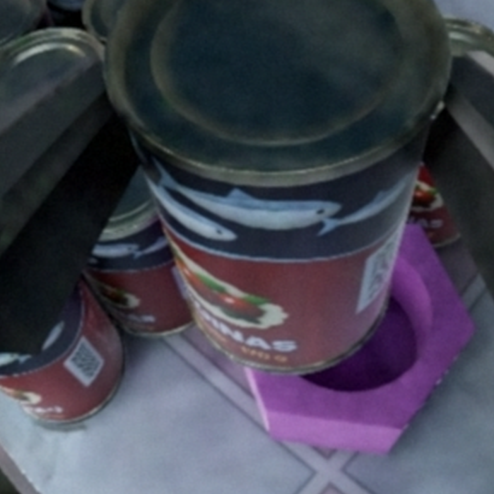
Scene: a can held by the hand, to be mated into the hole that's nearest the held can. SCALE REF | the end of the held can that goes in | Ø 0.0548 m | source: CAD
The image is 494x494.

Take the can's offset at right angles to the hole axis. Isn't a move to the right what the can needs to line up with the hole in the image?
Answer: Yes
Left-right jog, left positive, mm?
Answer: -19 mm
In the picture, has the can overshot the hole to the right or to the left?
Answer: It has overshot to the left.
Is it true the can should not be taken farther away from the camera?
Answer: No
